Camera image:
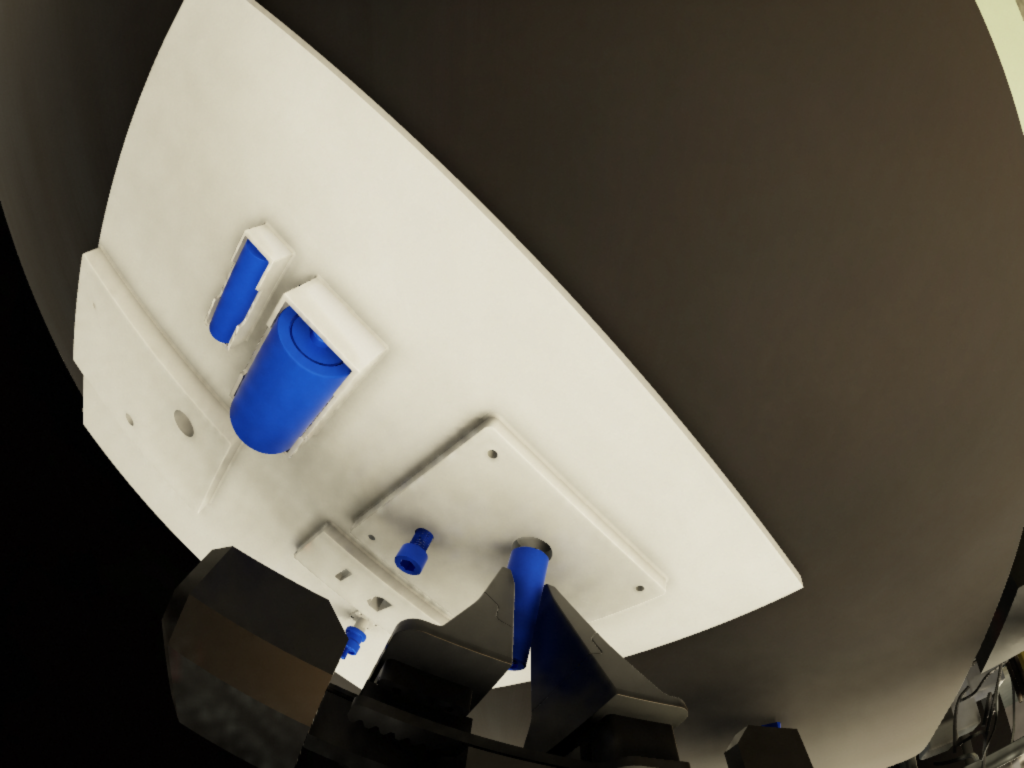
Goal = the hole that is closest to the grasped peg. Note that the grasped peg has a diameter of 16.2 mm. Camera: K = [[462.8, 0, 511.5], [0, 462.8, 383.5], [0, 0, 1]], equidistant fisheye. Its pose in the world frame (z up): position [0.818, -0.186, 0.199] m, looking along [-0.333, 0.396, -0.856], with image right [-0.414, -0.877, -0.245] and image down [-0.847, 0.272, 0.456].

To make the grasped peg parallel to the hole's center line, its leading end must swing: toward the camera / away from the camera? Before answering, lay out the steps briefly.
Leading end at (529, 556)
30 mm back along its center line: (514, 619)
If it were straight, that would be at (512, 613)
The difference has a component of 5.7 px away from the camera
At about 1.36 px/mm, that's 5.7 / 1.36 = 4.2 mm
Its tail end leans asin(4.2 / 30) = 8° that way, so its leading end points toward the camera
Final answer: away

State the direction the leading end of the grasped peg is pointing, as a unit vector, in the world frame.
[0.14, -0.04, -0.99]

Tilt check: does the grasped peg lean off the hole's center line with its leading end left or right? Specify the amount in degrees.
3 degrees left

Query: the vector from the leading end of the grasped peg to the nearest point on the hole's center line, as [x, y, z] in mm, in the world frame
[0.1, -0.3, 0.0]

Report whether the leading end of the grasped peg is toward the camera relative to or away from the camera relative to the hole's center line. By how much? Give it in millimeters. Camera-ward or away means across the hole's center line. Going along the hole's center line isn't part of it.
0.2 mm away

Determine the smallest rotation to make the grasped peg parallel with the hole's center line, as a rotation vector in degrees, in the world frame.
[2, 8, 0]
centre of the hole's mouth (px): (531, 551)
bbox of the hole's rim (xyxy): [512, 537, 552, 564]
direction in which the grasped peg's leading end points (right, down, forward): [0.22, -0.58, 0.78]
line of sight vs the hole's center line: 50 degrees
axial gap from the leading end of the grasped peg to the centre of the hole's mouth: 3.1 mm
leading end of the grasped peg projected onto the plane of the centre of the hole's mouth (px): (531, 551)
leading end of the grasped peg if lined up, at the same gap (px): (530, 556)
